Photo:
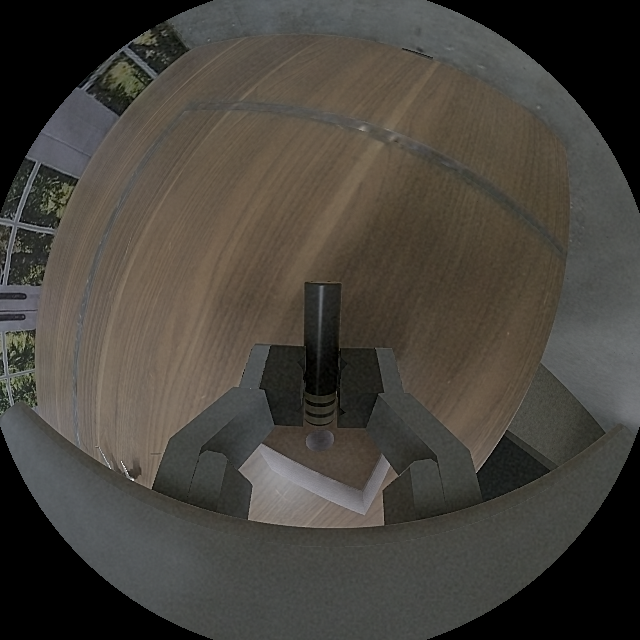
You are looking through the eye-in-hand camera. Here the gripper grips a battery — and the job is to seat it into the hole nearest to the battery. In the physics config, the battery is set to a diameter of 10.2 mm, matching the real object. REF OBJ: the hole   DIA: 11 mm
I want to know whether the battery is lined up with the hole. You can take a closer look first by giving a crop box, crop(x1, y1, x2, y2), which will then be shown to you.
crop(240, 280, 430, 470)
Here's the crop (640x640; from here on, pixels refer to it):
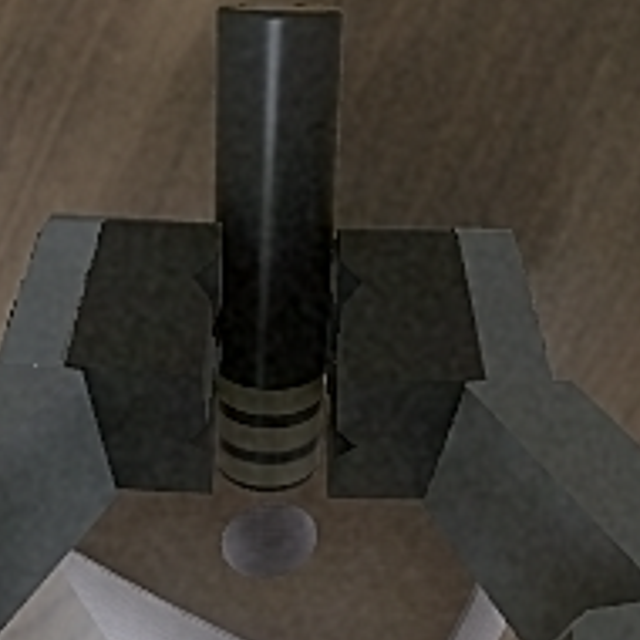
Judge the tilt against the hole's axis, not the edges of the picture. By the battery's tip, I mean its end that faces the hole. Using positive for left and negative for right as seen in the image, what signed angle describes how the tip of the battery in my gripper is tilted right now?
13°
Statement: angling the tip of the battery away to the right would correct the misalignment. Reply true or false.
true
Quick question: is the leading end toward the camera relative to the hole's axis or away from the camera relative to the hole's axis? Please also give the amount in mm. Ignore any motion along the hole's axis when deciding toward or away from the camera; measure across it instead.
toward, 2.9 mm
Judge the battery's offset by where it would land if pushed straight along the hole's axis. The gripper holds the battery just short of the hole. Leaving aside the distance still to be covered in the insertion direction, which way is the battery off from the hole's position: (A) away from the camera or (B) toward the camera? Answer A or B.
B
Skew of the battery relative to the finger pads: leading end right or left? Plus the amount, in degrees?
0°
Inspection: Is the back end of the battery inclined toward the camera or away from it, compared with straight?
The back end is inclined 9° away from the camera.
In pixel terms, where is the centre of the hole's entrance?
(269, 539)
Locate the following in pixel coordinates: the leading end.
(266, 470)
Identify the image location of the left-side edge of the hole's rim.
(222, 551)
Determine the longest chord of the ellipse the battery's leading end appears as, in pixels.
104 px
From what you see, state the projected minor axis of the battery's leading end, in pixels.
62 px
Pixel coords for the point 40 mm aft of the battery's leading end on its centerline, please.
(278, 62)
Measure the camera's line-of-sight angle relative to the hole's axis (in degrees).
36°
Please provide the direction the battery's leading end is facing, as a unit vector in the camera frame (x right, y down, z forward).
[-0.03, 0.97, 0.24]
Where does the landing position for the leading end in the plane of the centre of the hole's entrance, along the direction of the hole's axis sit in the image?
(289, 554)
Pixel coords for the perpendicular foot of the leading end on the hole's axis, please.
(243, 454)
